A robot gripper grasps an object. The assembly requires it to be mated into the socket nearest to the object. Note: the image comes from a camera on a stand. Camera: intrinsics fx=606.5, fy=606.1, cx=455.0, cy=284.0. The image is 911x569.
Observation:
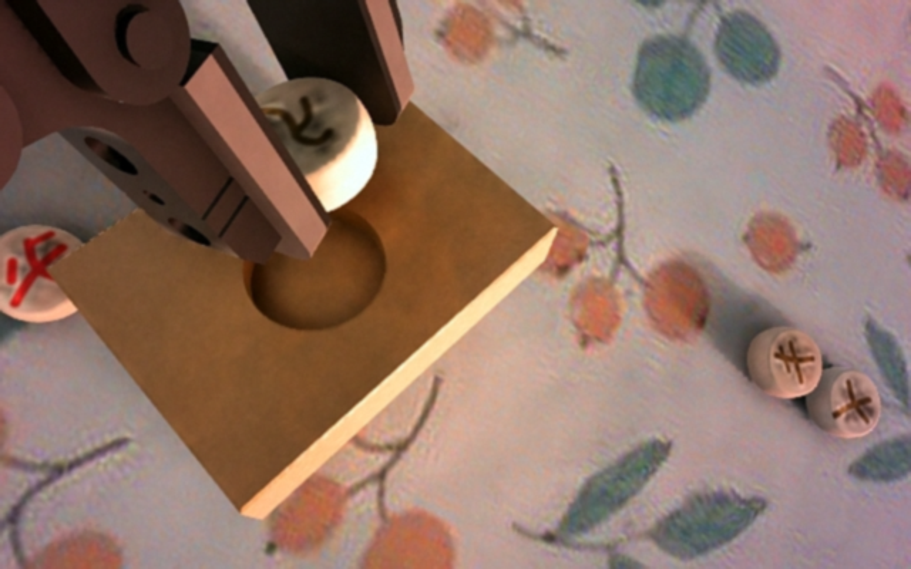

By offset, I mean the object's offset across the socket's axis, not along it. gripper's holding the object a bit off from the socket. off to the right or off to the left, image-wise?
to the right

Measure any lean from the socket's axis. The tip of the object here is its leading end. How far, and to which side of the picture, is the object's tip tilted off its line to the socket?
9° to the right

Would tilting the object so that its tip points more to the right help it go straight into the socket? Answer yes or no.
no

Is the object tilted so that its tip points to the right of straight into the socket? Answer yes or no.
yes

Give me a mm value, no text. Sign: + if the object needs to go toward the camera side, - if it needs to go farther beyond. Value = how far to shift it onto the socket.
10.9

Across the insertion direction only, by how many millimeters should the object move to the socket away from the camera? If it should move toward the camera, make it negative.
-10.9 mm

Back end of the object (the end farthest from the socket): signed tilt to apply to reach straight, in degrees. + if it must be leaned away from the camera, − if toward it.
-8°

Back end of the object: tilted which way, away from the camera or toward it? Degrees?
Away from the camera, 8°

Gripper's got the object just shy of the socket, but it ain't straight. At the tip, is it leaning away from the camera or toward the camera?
Toward
